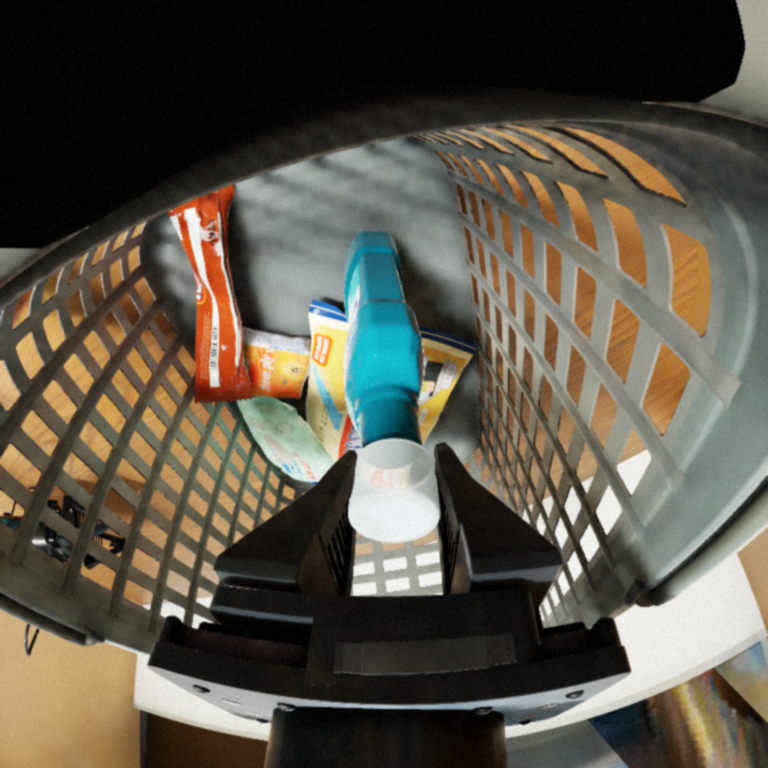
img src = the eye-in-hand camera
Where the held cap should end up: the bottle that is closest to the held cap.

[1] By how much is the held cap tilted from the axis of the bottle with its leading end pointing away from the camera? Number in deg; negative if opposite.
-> 7
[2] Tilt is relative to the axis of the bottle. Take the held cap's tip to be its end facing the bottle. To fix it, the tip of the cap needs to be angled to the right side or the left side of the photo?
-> It needs to be angled to the left side.
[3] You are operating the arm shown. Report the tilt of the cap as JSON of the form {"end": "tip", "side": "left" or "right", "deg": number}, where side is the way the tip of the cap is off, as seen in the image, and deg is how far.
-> {"end": "tip", "side": "right", "deg": 5}
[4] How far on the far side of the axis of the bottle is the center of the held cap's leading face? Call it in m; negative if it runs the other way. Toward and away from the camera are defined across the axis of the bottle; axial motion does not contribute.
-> 0.0000
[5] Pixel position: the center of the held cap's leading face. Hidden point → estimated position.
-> (394, 466)
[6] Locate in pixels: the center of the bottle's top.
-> (392, 453)
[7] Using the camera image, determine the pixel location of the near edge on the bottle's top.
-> (390, 434)
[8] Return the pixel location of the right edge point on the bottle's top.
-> (423, 449)
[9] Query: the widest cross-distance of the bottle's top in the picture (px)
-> 61 px
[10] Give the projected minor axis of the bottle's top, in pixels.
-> 36 px
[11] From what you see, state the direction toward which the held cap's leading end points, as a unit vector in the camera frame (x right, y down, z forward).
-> [0.02, -0.59, 0.81]
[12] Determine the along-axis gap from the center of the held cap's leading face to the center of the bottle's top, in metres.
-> 0.0066 m
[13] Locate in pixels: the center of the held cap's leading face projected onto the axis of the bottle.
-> (393, 466)
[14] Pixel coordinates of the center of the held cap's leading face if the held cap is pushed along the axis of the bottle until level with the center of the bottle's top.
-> (392, 453)
